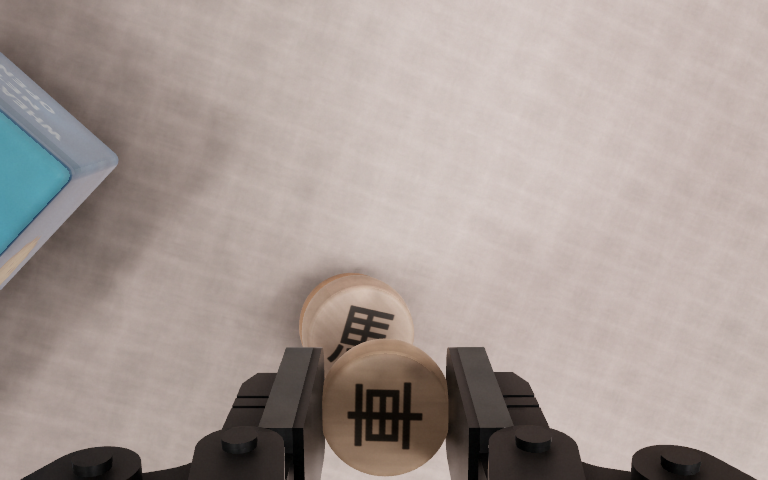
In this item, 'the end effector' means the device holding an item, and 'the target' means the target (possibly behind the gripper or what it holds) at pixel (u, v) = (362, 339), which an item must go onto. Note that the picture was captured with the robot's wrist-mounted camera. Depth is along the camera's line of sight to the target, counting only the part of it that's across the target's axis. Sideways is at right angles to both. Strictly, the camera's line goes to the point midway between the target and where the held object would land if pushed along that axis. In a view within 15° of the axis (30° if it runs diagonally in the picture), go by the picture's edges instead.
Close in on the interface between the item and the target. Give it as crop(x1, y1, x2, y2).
crop(270, 210, 540, 480)
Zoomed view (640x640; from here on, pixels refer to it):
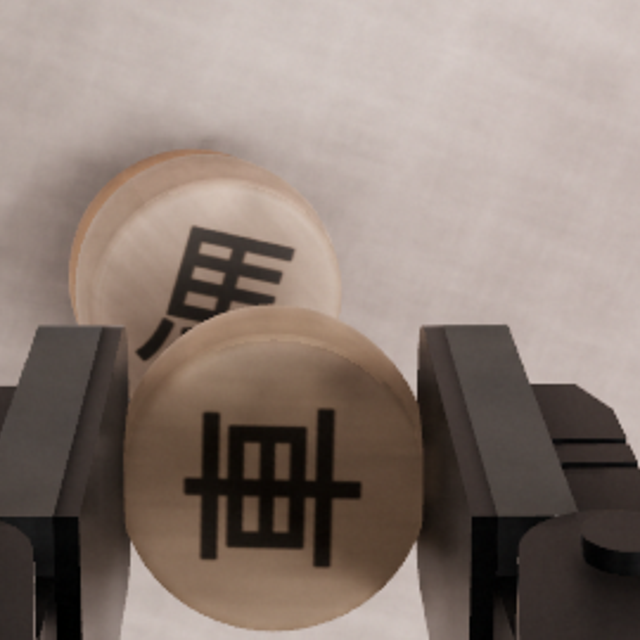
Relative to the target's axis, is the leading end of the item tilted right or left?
right
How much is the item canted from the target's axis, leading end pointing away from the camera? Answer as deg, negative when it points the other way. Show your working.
Leading end at (273, 444)
10 mm back along its center line: (273, 485)
If it were straight, that would be at (301, 494)
The difference has a component of 20.4 px towards the camera
At about 11.51 px/mm, that's 20.4 / 11.51 = 1.8 mm
Its rear end leans asin(1.8 / 10) = 10° that way, so its leading end points away from the camera
=> 10
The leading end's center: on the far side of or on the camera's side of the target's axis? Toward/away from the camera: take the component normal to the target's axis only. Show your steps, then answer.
Leading end at (273, 444), target at (218, 306)
Gap along the axis ≈ 22.3 mm
Pushed straight on, it lands at (221, 350)
Its miss has a component of 40.1 px away from the camera
Scale that way ≈ 9.89 px/mm
Offset = 40.1 / 9.89 = 4.1 mm
=> far side
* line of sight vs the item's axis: 18°
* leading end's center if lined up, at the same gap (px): (270, 394)
